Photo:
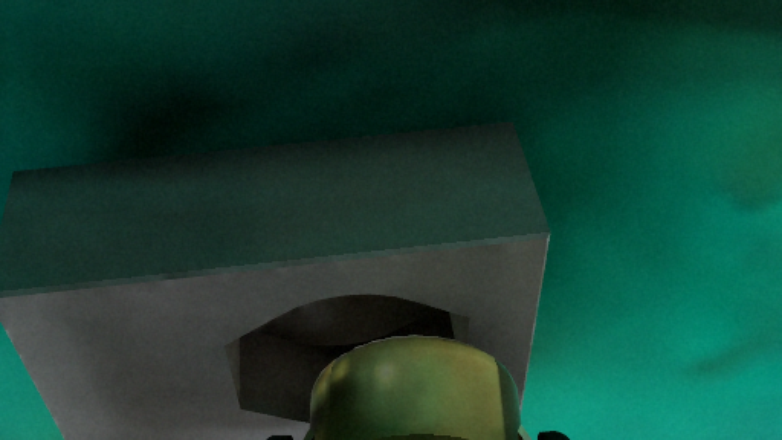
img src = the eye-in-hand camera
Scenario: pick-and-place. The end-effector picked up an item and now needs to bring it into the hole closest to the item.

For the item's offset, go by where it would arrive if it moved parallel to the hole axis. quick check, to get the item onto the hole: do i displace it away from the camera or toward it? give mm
toward the camera, 3.3 mm

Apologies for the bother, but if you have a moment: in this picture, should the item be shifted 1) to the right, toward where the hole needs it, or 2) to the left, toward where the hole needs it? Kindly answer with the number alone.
2

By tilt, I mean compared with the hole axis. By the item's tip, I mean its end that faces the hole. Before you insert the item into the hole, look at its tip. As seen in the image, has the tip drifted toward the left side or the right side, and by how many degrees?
The right side, 7 degrees
